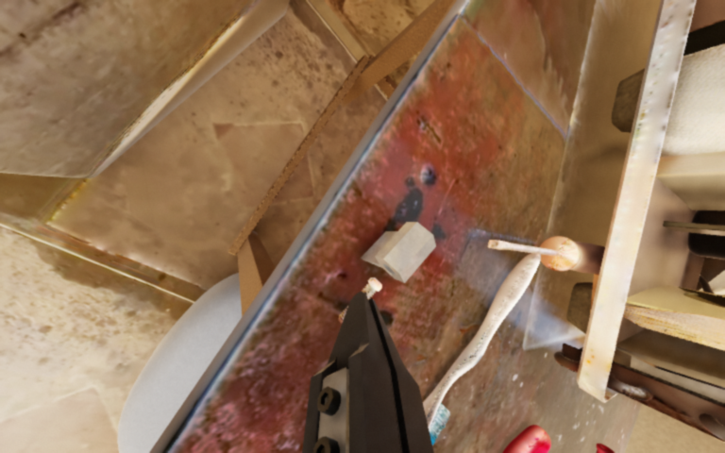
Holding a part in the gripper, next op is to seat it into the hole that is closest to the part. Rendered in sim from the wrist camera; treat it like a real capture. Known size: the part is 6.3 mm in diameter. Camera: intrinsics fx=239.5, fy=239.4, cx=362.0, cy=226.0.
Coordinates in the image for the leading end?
[378, 280]

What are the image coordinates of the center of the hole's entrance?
[389, 269]

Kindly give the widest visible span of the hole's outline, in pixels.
16 px

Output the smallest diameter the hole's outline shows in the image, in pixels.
3 px

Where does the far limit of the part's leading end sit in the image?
[378, 280]

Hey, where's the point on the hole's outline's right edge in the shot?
[395, 275]

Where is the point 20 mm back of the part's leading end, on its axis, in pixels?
[346, 315]

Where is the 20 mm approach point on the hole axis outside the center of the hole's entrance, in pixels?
[358, 304]

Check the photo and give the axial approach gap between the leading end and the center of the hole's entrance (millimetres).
7.4 mm

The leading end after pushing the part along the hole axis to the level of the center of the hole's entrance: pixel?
[389, 268]

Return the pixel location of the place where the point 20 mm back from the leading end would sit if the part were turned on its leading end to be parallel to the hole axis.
[345, 317]

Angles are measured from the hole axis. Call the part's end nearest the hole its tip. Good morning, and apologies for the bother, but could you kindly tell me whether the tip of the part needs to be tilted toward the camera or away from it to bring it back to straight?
Away

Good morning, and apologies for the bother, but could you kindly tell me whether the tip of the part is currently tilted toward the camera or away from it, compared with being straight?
Toward

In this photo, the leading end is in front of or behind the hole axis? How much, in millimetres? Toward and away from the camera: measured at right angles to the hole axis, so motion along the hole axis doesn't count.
In front, 2.5 mm

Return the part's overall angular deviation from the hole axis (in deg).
16 deg
